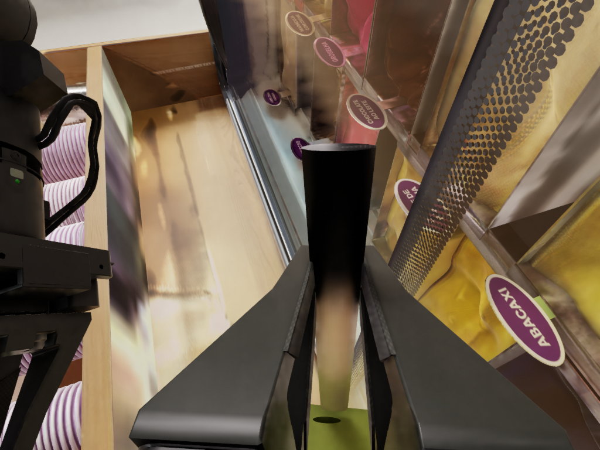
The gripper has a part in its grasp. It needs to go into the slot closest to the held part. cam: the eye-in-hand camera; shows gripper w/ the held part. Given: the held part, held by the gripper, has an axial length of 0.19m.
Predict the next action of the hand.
Tilt the part's back end 4.9° away from the camera, pivoting on its leading end. Shift the part 4.6 mm left and 4.3 mm towards the camera. Then slide it straight in.
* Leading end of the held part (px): [334, 408]
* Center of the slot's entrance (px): [326, 420]
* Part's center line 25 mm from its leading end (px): [334, 395]
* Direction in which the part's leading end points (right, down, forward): [0.07, 0.68, 0.73]
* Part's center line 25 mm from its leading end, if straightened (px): [334, 391]
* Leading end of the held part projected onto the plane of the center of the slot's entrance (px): [334, 412]
